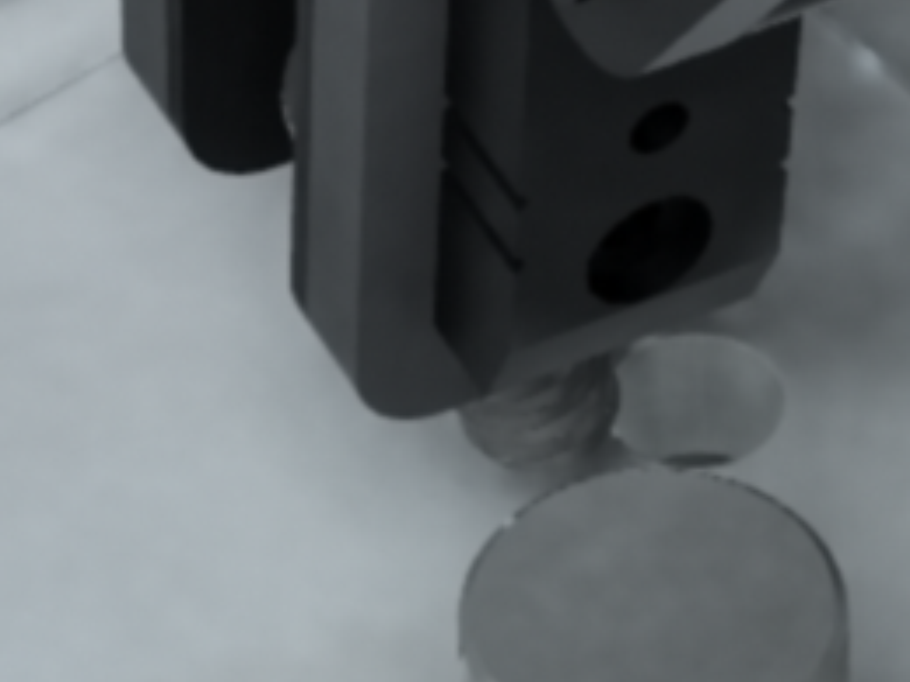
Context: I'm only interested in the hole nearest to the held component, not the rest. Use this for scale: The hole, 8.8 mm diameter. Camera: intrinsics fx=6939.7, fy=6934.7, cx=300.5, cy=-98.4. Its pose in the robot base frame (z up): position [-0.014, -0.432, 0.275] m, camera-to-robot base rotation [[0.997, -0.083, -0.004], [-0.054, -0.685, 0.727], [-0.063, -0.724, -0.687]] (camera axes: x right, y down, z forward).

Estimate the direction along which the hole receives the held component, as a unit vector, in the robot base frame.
[0.00, 0.00, -1.00]
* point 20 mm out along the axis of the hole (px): (684, 121)
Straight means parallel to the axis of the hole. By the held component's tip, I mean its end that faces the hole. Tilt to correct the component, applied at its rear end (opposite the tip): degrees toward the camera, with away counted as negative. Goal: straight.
-7°
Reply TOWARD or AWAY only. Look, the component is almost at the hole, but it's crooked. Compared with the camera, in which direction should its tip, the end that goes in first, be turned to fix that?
TOWARD
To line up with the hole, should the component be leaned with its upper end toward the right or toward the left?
Its upper end should be leaned toward the right.
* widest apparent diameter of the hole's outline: 176 px
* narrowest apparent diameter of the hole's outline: 130 px
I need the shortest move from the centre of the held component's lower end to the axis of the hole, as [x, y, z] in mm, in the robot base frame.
[7.8, 1.7, 0.0]
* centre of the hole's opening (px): (694, 398)
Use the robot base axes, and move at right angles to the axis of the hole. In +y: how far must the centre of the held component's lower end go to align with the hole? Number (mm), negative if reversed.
2
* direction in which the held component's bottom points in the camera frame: [0.24, 0.62, 0.75]
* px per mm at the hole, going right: 19.8
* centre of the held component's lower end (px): (541, 406)
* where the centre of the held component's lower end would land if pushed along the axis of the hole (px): (542, 436)
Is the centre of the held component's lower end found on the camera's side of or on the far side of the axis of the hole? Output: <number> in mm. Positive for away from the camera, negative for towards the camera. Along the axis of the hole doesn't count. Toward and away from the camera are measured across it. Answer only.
-2
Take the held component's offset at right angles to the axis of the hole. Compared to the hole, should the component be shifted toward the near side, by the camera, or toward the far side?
Toward the far side, 2 mm.
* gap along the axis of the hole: 2 mm
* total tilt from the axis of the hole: 12 deg
